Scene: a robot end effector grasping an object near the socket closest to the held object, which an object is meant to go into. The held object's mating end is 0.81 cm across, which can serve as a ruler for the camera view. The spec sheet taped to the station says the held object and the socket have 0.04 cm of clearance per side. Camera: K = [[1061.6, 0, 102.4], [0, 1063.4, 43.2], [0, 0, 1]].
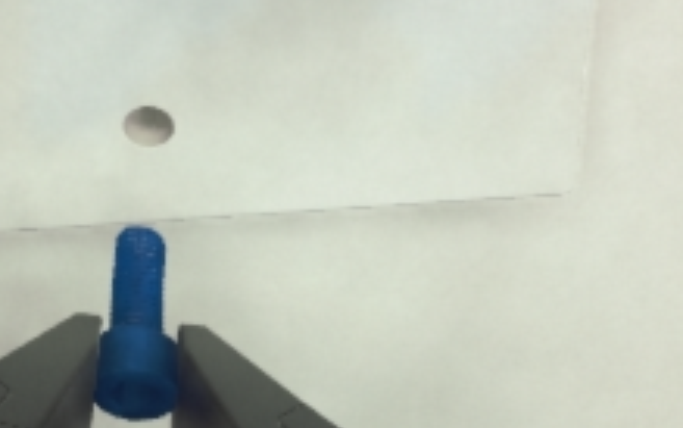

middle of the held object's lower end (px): (141, 242)
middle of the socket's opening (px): (148, 127)
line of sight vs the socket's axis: 37.7 degrees
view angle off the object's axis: 49.3 degrees
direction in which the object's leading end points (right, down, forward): [0.06, -0.63, 0.78]
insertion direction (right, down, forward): [0.07, -0.55, 0.83]
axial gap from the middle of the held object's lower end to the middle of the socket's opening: 27.6 mm
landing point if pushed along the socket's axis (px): (147, 135)
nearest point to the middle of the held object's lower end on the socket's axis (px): (141, 234)
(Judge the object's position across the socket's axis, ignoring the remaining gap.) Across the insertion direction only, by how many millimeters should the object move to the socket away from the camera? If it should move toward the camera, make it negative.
-1.8 mm
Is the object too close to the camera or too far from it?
Too far
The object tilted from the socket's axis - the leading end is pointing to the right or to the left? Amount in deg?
left, 1.1 degrees
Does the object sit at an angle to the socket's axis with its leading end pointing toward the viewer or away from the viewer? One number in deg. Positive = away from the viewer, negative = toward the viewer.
-5.5
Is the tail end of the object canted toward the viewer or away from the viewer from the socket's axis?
away
